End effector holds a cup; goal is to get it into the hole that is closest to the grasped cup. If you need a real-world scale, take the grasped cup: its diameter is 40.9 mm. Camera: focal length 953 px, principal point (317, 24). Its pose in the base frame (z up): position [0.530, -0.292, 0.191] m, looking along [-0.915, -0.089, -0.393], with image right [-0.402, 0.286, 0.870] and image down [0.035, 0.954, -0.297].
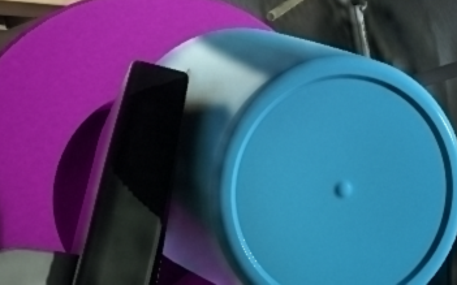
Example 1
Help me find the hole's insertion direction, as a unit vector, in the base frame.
[-0.65, 0.00, -0.76]

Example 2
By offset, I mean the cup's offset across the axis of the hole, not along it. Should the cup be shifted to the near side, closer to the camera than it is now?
Yes

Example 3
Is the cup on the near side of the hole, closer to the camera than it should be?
No

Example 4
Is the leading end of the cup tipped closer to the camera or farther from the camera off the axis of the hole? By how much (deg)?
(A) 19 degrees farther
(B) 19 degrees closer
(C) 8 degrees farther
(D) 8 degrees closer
C

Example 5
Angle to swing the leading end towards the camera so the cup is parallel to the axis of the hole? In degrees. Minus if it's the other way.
8

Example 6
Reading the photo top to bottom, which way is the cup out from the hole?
Toward the top

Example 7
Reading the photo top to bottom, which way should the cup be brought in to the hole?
Toward the bottom

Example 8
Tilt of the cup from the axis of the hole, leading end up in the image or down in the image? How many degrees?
Up, 8 degrees

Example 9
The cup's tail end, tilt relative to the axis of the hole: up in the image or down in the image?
Down

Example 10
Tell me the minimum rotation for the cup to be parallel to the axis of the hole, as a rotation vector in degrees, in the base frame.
[5, -9, -5]

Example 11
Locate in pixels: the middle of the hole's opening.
(164, 194)

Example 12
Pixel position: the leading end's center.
(241, 151)

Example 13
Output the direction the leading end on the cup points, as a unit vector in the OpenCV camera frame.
[-0.29, 0.05, 0.96]

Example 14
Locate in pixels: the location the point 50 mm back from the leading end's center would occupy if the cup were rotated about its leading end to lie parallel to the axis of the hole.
(379, 117)

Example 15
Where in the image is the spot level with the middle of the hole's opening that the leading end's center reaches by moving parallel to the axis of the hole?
(178, 167)

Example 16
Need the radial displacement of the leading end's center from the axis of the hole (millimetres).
6 mm
